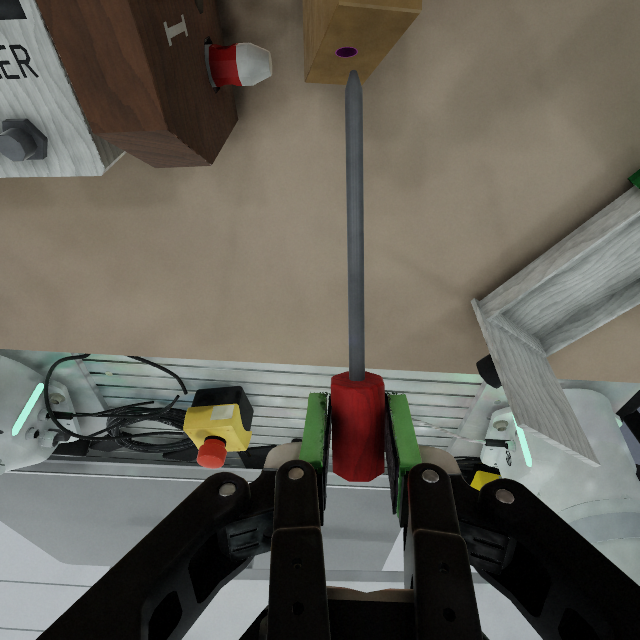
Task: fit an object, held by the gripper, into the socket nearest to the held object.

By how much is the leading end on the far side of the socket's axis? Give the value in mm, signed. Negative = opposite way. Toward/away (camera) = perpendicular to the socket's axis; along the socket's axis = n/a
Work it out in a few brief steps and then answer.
Leading end at [353, 70], socket at [346, 52]
Gap along the axis ≈ 6.3 mm
Pushed straight in, it lands at [353, 49]
Its miss has a component of 2.4 px nearer to the camera
Scale that way ≈ 1.43 px/mm
Offset = 2.4 / 1.43 = 1.7 mm
Answer: -1.7
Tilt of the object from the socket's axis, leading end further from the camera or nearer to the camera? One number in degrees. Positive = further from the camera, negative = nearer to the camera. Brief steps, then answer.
If it were straight, the object would be seen about 69° from end-on
It's seen about 68° from end-on
Its back end leans 69 - 68 = 1° nearer to the camera, so its leading end points further from the camera
Answer: 1
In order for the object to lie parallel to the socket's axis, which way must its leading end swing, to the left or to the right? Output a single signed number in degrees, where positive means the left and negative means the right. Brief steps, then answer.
Leading end at [353, 70]
50 mm back along its center line: [355, 226]
If it were straight, that would be at [353, 226]
The difference has a component of 1.5 px to the right
At about 2.83 px/mm, that's 1.5 / 2.83 = 0.5 mm
Its back end leans asin(0.5 / 50) = 1° that way, so its leading end points to the left
Answer: -1
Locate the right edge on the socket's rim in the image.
[356, 51]
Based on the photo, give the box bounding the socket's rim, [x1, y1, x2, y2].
[336, 47, 356, 57]
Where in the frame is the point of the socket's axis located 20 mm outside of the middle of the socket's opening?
[346, 117]
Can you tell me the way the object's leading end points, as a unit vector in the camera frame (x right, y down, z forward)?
[-0.03, -0.98, -0.18]
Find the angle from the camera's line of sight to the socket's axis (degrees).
67°
